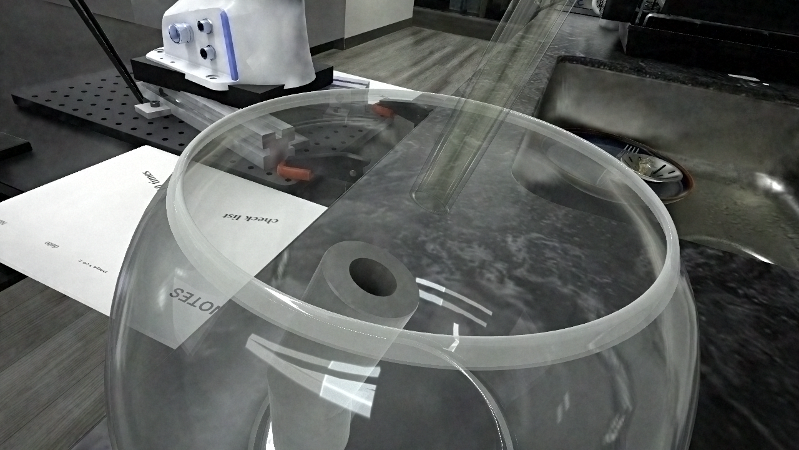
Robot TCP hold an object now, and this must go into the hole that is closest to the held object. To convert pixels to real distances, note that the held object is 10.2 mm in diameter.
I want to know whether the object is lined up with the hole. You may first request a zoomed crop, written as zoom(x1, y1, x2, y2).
zoom(280, 20, 600, 340)
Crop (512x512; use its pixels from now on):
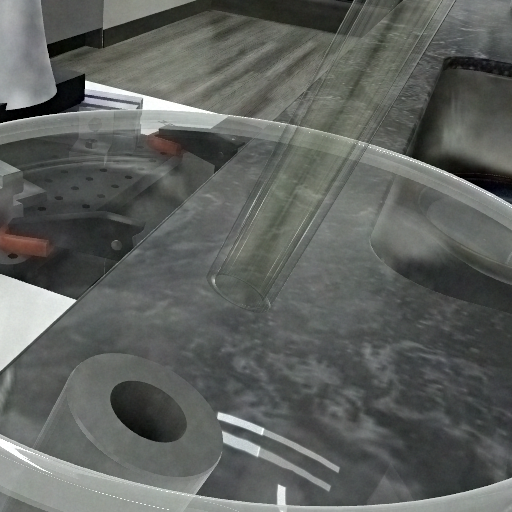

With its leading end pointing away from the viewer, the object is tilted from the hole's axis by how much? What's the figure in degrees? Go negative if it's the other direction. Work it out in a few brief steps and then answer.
Leading end at (237, 291)
30 mm back along its center line: (350, 94)
If it were straight, that would be at (358, 100)
The difference has a component of 0.9 px away from the viewer
At about 1.06 px/mm, that's 0.9 / 1.06 = 0.8 mm
Its rear end leans asin(0.8 / 30) = 2° that way, so its leading end points toward the viewer
So: -2

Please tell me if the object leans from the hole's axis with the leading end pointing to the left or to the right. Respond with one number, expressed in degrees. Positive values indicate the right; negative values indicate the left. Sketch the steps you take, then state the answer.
Leading end at (237, 291)
30 mm back along its center line: (350, 94)
If it were straight, that would be at (358, 100)
The difference has a component of 10.0 px to the left
At about 8.22 px/mm, that's 10.0 / 8.22 = 1.2 mm
Its rear end leans asin(1.2 / 30) = 2° that way, so its leading end points to the right
So: 2

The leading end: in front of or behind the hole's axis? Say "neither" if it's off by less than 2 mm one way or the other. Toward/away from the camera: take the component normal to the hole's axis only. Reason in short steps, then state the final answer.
Leading end at (237, 291), hole at (149, 410)
Gap along the axis ≈ 19.0 mm
Pushed straight in, it lands at (178, 386)
Its miss has a component of 35.7 px away from the viewer
Scale that way ≈ 3.86 px/mm
Offset = 35.7 / 3.86 = 9.2 mm
So: behind
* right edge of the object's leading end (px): (269, 309)
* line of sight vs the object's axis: 67°
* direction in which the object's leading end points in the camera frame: [-0.43, 0.78, 0.46]
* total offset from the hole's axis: 9.4 mm
